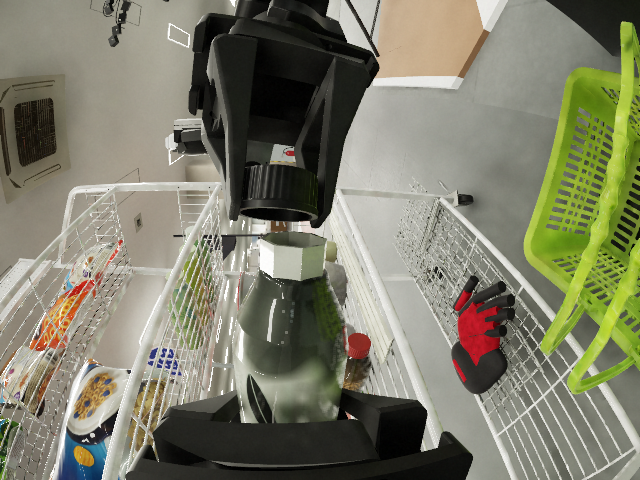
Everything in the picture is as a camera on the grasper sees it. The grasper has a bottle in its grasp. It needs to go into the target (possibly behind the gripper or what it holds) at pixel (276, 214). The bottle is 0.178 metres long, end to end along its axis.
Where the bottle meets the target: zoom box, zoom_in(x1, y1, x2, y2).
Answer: zoom_in(160, 160, 480, 480)
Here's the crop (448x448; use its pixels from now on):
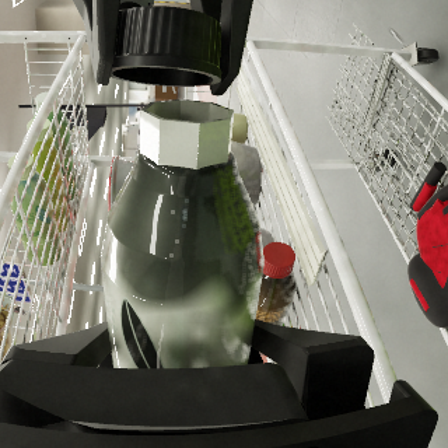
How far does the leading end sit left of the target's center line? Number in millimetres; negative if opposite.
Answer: -7.6
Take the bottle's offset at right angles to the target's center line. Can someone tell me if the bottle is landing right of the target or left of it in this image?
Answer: It's landing right of it.
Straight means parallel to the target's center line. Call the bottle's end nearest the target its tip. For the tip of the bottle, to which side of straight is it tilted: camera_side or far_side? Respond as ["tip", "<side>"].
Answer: ["tip", "camera_side"]
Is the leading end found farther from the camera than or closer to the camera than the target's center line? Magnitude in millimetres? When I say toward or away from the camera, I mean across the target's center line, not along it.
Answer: Hard to tell from this view: somewhere between 3.0 mm closer and 7.0 mm farther. I'd look again from closer, or from another side.
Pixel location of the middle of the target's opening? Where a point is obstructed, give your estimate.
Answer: x=162, y=76
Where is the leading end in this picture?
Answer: x=188, y=109
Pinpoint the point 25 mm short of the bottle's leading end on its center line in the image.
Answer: x=184, y=190
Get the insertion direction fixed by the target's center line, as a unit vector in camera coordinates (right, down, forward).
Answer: [0.04, -1.00, 0.09]
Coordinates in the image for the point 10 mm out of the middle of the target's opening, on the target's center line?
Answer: x=160, y=112
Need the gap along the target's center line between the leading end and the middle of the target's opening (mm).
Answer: 8.5
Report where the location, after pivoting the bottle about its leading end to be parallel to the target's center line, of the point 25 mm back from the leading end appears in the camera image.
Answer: x=184, y=198
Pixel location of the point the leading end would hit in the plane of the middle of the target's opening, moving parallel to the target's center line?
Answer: x=190, y=79
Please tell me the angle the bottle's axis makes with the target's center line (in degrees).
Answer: 20
